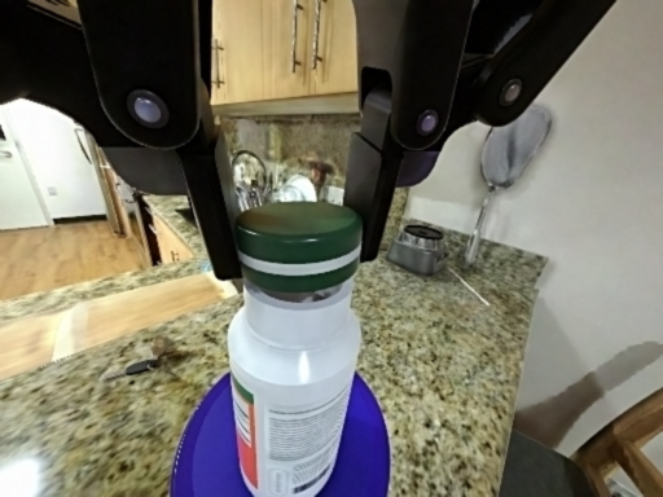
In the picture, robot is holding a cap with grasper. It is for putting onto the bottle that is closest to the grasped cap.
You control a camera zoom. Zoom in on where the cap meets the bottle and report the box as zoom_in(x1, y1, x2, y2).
zoom_in(190, 150, 420, 380)
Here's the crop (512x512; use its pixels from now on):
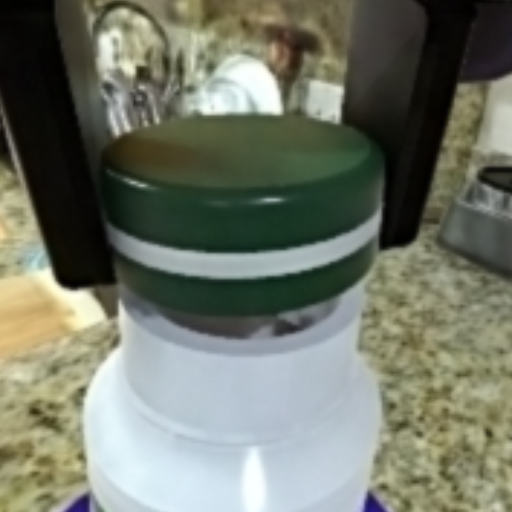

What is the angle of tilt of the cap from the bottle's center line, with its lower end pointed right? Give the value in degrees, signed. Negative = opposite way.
5
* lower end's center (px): (247, 240)

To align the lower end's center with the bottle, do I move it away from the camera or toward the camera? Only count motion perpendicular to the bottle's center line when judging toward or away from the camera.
away
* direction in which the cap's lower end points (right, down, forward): [-0.02, 0.91, 0.42]
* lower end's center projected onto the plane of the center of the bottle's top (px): (245, 284)
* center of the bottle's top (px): (246, 278)
